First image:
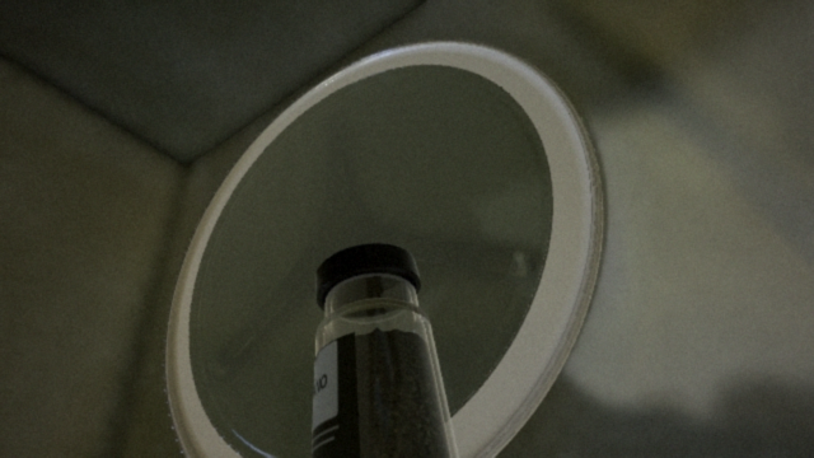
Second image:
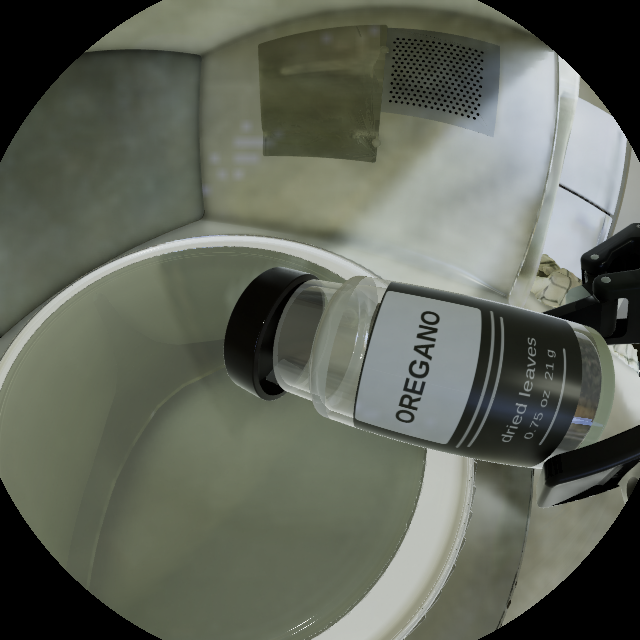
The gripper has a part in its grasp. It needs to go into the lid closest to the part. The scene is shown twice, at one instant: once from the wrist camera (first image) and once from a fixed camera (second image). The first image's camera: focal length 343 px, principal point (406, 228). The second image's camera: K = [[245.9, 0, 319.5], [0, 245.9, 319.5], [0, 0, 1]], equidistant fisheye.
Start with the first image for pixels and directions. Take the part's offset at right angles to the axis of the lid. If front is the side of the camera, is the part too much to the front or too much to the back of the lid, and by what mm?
Too much to the front, 2 mm.
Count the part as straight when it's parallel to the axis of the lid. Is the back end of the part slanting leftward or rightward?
It slants leftward.
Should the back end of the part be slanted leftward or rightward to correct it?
It should be slanted rightward.
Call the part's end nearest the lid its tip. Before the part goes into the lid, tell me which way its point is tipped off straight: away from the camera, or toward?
Away
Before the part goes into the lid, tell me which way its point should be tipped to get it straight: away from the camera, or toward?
Toward
